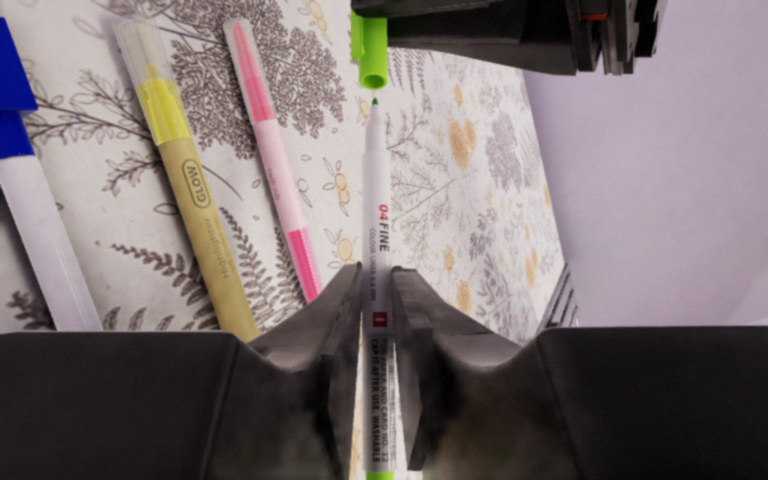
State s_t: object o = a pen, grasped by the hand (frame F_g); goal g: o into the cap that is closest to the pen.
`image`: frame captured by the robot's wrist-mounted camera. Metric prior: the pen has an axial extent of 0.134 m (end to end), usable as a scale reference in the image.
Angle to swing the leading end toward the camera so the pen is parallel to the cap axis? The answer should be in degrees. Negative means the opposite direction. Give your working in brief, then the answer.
If it were straight, the pen would be seen about 57° from end-on
It's seen about 58° from end-on
Its rear end leans 58 - 57 = 1° away from the camera, so its leading end points toward the camera
Final answer: -1
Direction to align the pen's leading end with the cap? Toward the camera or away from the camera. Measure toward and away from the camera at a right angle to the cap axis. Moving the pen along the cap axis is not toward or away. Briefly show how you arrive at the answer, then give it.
Leading end at (375, 98), cap at (373, 81)
Gap along the axis ≈ 9.4 mm
Pushed straight in, it lands at (374, 76)
Its miss has a component of 5.3 px toward the camera
Scale that way ≈ 1.59 px/mm
Offset = 5.3 / 1.59 = 3.3 mm
Final answer: away
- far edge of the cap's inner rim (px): (373, 88)
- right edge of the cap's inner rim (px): (384, 81)
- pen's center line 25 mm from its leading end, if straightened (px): (375, 159)
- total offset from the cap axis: 3.4 mm
